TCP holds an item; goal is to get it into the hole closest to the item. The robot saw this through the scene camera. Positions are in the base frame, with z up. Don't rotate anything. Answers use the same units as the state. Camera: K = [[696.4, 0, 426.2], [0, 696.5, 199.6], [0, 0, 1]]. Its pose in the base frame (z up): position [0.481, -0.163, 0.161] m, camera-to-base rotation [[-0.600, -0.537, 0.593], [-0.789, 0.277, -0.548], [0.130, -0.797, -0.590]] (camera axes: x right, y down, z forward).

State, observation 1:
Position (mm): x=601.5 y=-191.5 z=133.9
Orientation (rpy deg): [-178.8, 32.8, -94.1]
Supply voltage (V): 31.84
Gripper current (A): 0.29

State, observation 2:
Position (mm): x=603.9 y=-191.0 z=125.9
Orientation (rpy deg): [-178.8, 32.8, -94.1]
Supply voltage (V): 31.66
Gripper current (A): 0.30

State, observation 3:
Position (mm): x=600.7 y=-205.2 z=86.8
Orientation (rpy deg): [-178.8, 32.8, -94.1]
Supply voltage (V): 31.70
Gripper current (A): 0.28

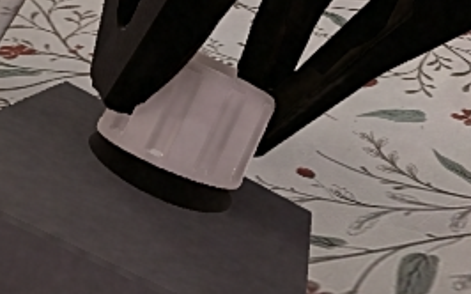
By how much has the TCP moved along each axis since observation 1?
x=-0.8 y=-13.7 z=-47.1
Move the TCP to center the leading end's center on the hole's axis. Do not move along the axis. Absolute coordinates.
x=600.6 y=-205.3 z=86.8
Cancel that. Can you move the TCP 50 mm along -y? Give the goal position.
x=600.7 y=-255.2 z=86.8
